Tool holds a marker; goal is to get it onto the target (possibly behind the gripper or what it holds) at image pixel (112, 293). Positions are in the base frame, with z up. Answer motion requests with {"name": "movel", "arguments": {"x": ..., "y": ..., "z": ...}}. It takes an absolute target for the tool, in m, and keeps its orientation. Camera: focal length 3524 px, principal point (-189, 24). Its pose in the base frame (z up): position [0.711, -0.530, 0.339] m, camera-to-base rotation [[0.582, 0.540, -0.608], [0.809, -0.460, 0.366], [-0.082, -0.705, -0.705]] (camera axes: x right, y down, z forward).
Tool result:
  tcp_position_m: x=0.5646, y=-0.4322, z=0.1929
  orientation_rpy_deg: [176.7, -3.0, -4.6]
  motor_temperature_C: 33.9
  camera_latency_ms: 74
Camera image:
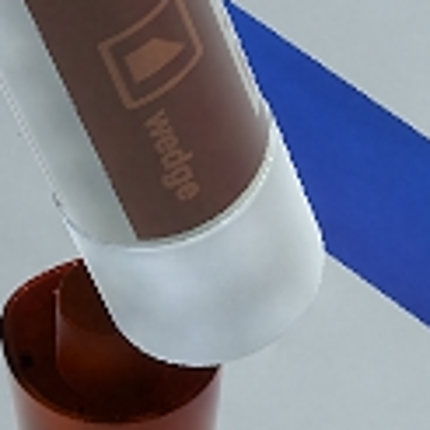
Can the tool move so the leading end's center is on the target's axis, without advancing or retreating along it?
{"name": "movel", "arguments": {"x": 0.5577, "y": -0.4371, "z": 0.1929}}
